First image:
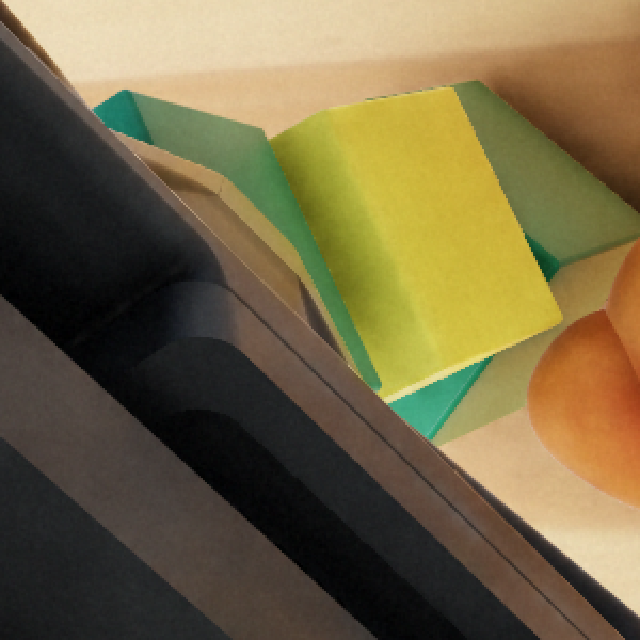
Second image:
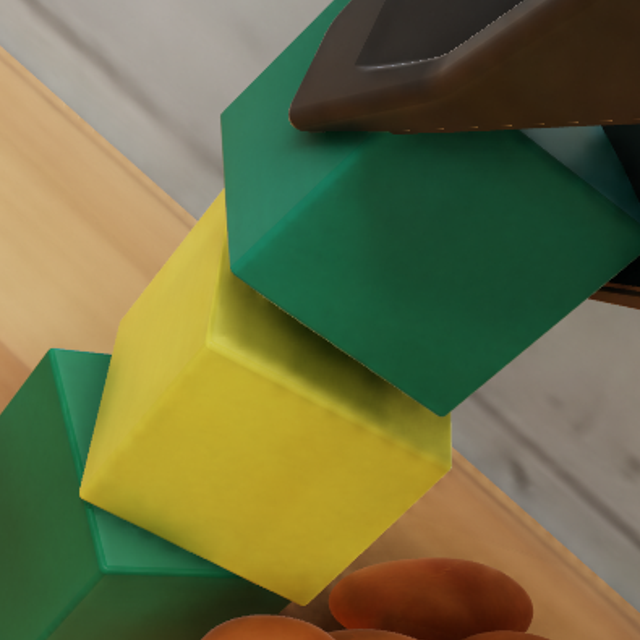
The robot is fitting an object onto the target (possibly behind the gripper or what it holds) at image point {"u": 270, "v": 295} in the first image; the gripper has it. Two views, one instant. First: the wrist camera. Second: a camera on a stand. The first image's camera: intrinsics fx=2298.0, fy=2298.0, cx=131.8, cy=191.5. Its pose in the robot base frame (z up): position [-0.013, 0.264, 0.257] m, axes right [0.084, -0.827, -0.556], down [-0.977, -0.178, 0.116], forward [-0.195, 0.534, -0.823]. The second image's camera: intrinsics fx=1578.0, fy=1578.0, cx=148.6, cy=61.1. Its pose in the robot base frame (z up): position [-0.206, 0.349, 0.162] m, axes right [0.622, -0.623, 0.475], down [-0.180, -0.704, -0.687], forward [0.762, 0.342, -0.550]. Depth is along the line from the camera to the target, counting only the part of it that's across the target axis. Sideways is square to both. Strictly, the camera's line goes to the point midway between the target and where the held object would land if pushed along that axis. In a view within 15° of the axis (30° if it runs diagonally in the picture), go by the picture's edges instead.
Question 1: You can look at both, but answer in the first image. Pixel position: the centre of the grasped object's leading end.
(206, 321)
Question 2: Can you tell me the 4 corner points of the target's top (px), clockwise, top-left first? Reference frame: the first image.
(107, 228), (324, 105), (448, 369), (219, 476)
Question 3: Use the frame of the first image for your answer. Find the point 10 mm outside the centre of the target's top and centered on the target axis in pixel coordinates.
(218, 311)
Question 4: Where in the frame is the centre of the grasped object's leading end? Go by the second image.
(324, 260)
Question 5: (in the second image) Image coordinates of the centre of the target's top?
(339, 311)
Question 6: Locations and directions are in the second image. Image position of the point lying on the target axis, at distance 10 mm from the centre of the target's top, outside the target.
(391, 253)
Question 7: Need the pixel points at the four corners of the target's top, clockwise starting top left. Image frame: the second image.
(235, 167), (453, 284), (455, 471), (205, 342)
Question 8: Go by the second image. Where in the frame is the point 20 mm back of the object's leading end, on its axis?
(458, 137)
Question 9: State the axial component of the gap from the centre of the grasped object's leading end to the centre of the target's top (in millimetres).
4.9 mm
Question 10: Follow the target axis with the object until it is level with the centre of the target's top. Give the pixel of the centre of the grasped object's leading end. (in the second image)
(299, 288)
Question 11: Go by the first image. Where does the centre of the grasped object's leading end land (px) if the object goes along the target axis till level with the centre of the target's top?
(231, 313)
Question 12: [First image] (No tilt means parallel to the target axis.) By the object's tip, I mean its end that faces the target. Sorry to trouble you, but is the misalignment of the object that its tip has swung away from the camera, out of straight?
Yes
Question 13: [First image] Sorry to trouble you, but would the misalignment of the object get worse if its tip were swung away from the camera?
Yes
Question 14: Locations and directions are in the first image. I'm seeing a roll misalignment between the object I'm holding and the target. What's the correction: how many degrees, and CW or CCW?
4.1° CW
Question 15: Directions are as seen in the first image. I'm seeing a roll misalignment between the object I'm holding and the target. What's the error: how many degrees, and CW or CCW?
4.1° CCW
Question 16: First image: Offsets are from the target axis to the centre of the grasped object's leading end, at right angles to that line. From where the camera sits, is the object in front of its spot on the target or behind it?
behind
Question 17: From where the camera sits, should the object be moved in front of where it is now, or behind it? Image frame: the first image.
in front
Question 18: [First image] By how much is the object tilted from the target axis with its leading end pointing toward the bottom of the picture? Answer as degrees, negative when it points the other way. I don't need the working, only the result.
+10.3
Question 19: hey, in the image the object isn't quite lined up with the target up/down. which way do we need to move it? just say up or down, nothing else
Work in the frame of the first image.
up
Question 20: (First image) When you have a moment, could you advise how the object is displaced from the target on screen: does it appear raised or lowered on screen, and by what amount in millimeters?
Lowered, 0.6 mm
